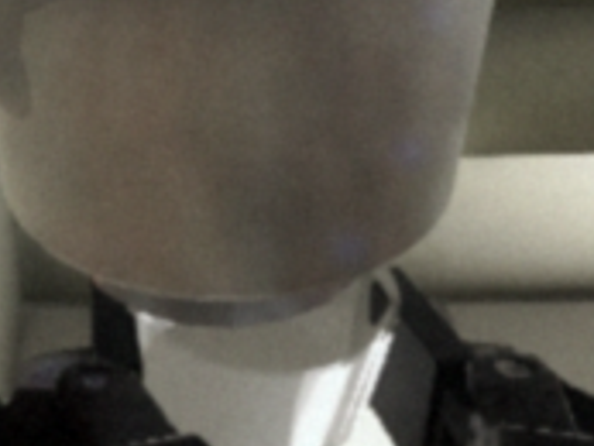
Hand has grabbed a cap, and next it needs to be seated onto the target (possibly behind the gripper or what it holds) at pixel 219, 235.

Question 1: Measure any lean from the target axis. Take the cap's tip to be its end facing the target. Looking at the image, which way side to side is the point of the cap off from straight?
Right
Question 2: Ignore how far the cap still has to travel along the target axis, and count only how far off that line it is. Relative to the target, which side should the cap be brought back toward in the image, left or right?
Left
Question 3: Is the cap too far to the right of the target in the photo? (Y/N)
Y
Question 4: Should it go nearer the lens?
Yes
